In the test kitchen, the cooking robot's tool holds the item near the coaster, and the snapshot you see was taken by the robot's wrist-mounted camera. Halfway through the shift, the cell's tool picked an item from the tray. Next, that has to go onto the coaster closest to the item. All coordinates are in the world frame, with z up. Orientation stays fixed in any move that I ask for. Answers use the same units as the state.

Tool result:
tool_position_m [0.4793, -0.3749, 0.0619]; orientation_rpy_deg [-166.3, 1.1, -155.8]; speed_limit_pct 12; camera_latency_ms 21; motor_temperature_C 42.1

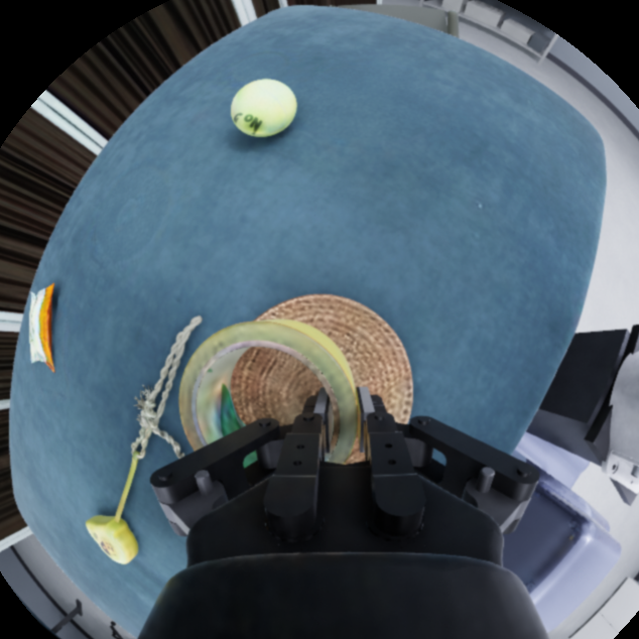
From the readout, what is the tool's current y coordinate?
-0.3749 m
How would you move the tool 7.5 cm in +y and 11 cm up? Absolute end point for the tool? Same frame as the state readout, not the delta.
[0.4793, -0.2999, 0.1719]
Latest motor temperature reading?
42.1 C
